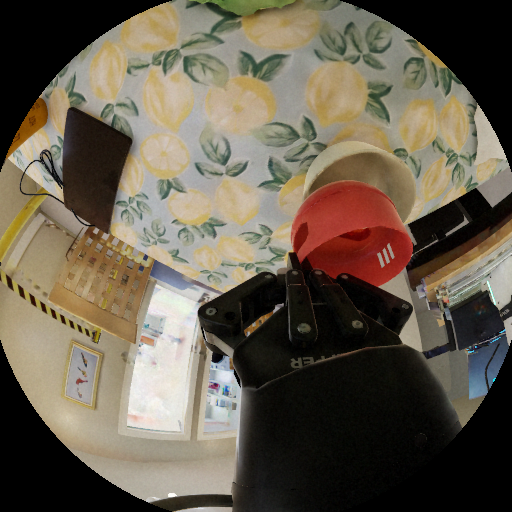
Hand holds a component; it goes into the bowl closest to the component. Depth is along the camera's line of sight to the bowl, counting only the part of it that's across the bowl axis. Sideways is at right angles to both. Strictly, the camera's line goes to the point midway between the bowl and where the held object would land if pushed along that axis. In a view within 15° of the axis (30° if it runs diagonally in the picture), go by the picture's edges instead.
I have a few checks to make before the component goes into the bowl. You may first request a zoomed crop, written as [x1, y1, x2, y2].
[200, 90, 460, 350]
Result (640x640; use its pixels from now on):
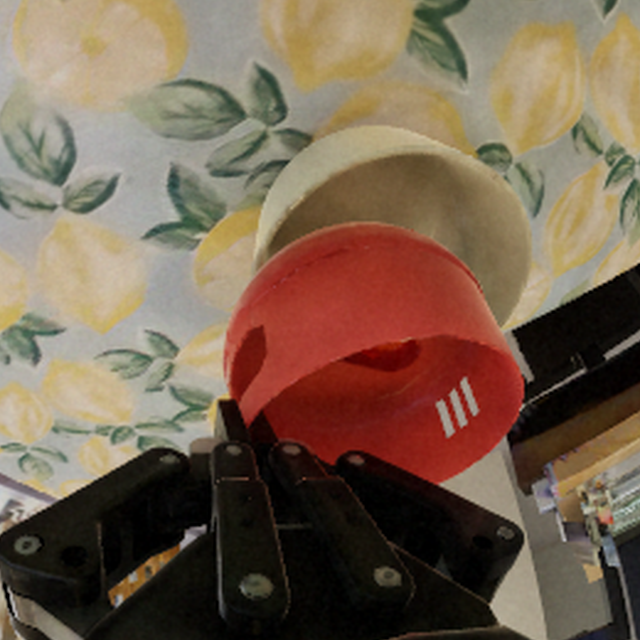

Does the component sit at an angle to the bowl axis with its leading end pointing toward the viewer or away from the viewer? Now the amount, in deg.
0.8 degrees toward

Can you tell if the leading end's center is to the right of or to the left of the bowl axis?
Left
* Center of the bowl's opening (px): [402, 293]
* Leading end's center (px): [347, 318]
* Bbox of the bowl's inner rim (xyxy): [255, 153, 527, 387]
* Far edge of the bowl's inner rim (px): [428, 376]
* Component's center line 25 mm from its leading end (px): [360, 358]
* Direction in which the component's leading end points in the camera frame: [0.06, -0.81, 0.58]
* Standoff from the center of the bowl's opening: 2 mm
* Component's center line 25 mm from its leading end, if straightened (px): [360, 357]
